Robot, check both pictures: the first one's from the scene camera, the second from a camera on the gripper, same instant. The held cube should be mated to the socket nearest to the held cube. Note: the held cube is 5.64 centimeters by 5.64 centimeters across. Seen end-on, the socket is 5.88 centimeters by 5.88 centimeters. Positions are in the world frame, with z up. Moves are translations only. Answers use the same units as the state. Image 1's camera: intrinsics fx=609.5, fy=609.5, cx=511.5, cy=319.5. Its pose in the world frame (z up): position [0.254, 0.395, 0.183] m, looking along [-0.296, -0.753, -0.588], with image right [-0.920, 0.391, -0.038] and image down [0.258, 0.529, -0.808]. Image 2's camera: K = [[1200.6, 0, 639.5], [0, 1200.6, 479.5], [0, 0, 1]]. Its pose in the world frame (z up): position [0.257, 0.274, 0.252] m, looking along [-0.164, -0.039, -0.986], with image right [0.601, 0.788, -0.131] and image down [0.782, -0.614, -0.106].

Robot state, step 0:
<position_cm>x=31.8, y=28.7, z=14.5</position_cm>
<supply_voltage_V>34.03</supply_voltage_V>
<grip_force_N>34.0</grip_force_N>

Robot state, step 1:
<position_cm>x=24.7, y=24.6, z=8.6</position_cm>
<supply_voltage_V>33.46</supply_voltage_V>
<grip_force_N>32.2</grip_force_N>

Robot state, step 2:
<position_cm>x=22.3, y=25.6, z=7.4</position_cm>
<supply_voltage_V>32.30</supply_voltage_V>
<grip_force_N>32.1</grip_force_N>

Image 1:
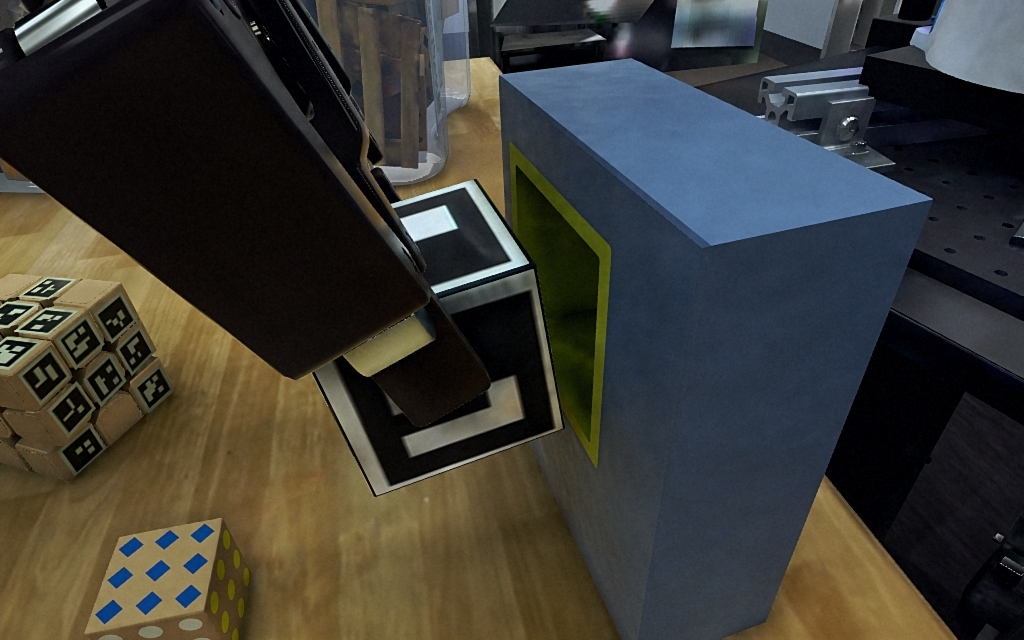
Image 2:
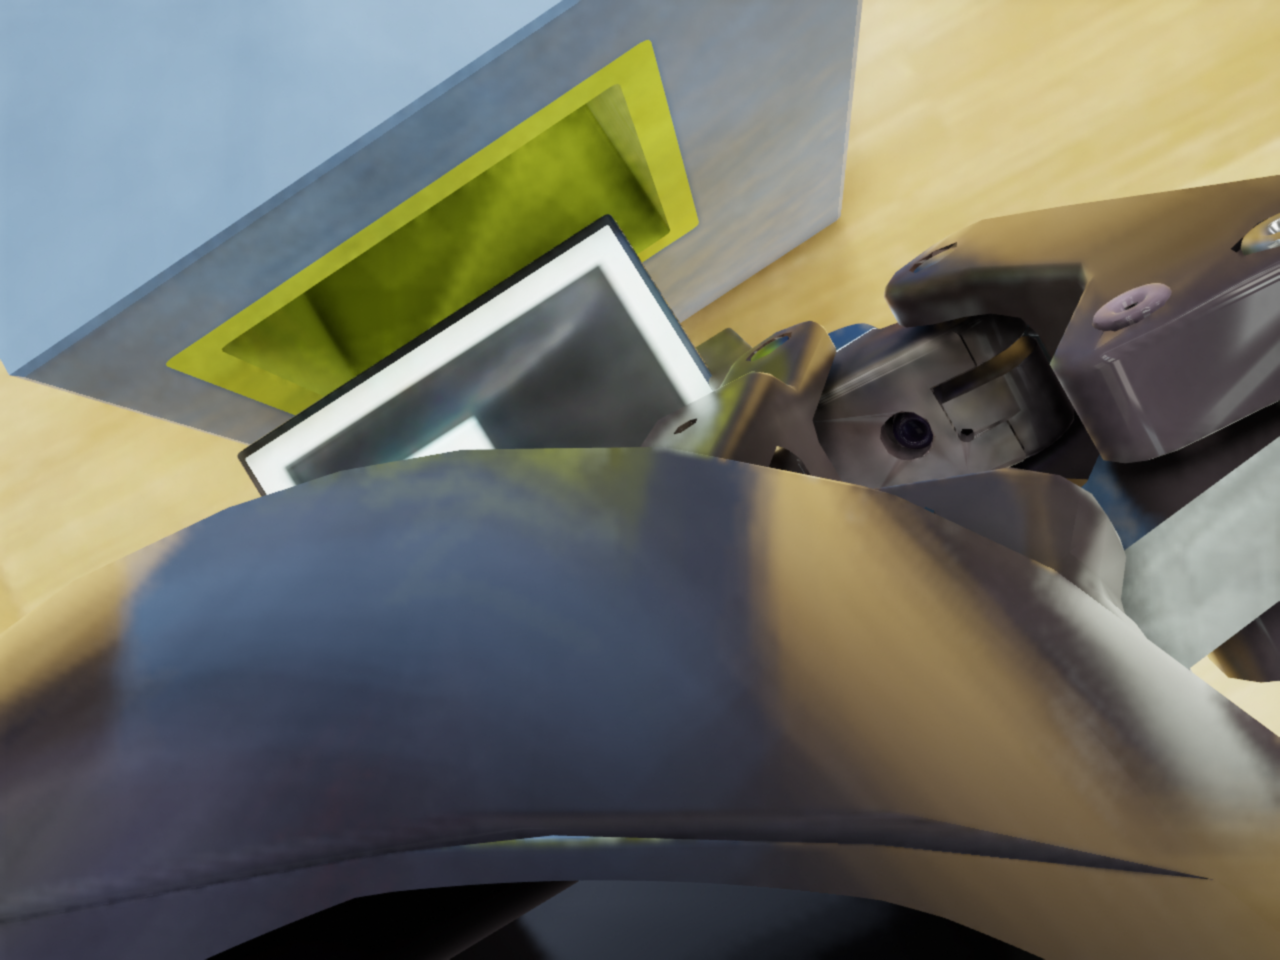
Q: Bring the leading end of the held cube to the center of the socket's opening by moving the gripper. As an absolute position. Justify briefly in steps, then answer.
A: Now at x=22.3, y=25.6, z=7.4
Move by x=-0.6, y=0.8, z=0.3
x: 22.3 - 0.6 = 21.7
y: 25.6 + 0.8 = 26.4
z: 7.4 + 0.3 = 7.7
So: x=21.7, y=26.4, z=7.7
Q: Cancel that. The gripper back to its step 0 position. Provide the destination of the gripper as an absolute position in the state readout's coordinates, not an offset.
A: x=31.8, y=28.7, z=14.5
